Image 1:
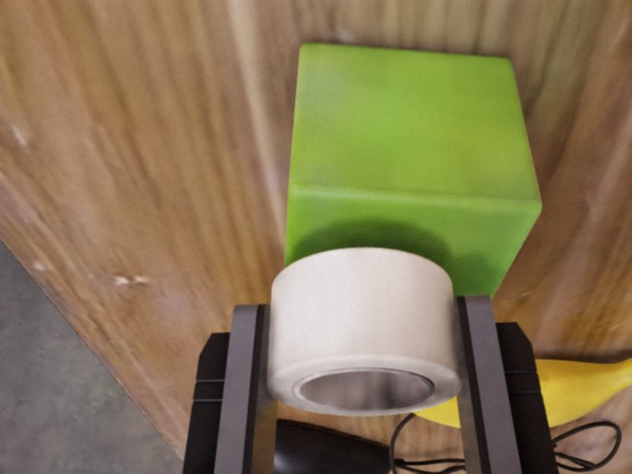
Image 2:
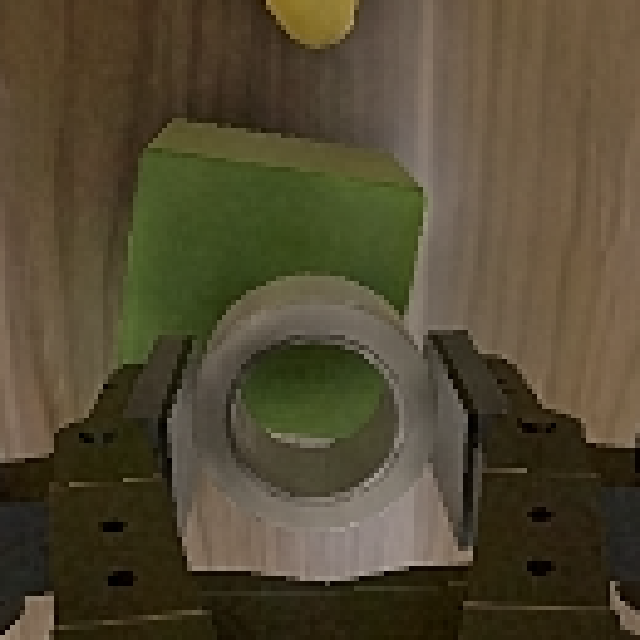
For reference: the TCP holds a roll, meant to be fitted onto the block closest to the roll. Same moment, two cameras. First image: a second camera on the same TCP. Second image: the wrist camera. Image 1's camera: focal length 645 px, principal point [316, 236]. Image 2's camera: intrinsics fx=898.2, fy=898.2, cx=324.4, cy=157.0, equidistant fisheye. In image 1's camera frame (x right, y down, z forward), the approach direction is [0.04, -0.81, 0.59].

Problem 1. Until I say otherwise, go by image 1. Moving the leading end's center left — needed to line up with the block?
No
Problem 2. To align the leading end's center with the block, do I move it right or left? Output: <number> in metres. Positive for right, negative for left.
0.0083
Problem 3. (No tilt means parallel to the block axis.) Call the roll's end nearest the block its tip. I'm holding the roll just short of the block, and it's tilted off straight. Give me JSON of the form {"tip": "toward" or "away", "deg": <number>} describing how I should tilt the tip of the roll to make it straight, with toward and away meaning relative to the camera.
{"tip": "away", "deg": 6}
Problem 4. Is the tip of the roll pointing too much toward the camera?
Yes
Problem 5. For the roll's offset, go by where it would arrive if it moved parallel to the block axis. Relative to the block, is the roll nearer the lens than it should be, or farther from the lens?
Nearer
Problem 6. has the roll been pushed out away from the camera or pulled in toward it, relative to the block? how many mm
pulled in toward the camera, 10.2 mm
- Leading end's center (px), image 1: [361, 289]
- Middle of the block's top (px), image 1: [396, 269]
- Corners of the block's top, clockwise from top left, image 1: [288, 190], [546, 209], [477, 328], [281, 315]
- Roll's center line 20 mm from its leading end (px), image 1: [363, 377]
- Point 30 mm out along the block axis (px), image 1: [401, 385]
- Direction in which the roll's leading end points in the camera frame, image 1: [0.01, -0.86, 0.50]
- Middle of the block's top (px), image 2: [265, 307]
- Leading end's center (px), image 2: [311, 379]
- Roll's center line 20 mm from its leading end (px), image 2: [314, 415]
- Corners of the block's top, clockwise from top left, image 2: [140, 146], [431, 191], [380, 448], [110, 411]
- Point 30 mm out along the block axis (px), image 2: [264, 365]
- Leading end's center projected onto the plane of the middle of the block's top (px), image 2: [308, 356]
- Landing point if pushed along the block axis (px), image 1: [361, 246]
